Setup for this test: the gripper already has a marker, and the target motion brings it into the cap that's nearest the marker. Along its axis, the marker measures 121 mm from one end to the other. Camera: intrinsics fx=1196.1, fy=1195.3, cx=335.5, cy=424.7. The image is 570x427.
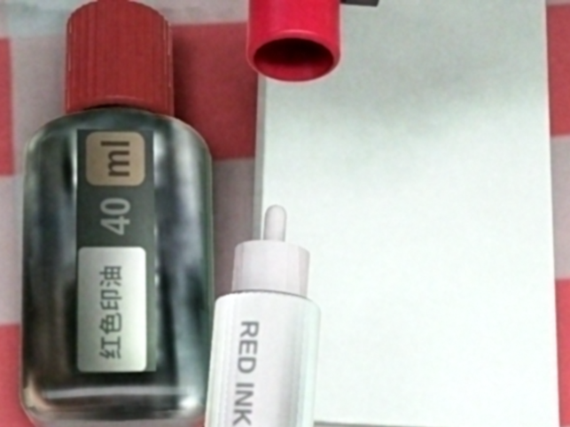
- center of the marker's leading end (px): [276, 205]
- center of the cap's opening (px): [293, 60]
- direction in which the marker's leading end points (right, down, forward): [0.07, -0.99, 0.16]
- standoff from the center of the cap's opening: 24.5 mm
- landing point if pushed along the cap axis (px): [278, 48]
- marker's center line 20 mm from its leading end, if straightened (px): [274, 340]
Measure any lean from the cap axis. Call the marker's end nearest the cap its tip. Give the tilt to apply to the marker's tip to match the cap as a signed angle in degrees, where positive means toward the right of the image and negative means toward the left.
-4°
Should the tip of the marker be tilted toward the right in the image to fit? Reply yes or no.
no
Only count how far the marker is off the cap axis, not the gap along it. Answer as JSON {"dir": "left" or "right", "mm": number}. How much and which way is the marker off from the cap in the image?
{"dir": "left", "mm": 2.2}
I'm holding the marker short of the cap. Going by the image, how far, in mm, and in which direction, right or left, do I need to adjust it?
2.2 mm, right
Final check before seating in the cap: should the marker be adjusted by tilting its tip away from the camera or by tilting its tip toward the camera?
It should be adjusted by tilting its tip 5° away from the camera.
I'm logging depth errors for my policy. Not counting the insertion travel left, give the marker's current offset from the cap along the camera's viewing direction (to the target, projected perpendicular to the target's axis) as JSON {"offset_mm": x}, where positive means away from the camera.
{"offset_mm": -2.9}
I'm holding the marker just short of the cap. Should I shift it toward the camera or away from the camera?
I should shift it away from the camera.
